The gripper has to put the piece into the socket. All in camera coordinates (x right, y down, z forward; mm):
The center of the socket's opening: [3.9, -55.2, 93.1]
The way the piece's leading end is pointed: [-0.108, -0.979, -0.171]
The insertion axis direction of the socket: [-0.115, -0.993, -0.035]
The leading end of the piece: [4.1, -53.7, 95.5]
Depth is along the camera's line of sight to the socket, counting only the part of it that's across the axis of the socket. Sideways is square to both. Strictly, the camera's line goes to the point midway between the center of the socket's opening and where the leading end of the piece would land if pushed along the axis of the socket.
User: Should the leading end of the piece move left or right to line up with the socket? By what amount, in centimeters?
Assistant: 0.0 cm
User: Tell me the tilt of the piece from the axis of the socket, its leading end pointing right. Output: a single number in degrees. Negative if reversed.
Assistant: 1
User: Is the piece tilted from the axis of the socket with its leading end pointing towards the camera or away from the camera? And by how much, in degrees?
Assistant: 8 degrees towards
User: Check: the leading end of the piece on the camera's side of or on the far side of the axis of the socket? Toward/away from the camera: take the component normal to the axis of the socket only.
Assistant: far side
